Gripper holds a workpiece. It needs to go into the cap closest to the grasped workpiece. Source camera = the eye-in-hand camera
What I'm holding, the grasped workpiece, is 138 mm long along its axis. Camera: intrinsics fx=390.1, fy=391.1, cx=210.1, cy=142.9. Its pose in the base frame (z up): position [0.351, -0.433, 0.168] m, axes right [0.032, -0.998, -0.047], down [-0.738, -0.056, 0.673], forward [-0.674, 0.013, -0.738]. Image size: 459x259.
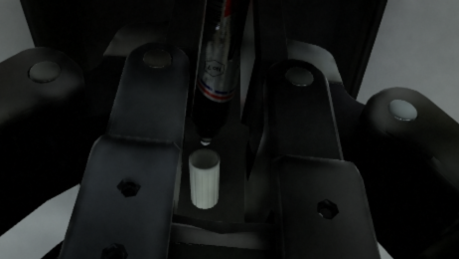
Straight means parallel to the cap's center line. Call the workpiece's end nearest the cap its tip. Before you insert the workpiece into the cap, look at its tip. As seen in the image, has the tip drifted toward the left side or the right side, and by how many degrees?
The left side, 5 degrees

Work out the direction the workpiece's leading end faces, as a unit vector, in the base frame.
[-0.96, 0.07, -0.25]

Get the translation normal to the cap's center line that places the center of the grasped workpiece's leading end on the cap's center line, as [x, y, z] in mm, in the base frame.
[0.0, 0.4, 0.0]

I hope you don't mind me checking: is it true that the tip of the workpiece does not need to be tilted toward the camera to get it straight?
No

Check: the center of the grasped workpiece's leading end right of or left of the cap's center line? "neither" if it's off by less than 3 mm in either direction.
neither

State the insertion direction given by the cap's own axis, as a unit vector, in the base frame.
[-1.00, -0.03, 0.00]

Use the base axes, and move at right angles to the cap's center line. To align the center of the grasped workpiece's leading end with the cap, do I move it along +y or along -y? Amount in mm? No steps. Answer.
0.4 mm +y
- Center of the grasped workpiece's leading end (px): (205, 144)
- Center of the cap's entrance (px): (204, 157)
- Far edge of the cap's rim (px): (204, 148)
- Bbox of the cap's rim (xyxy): [191, 148, 217, 167]
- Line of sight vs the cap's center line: 45°
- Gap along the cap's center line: 8.2 mm
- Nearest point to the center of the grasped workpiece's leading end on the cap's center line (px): (204, 144)
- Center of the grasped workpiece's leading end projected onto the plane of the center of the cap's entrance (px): (205, 157)
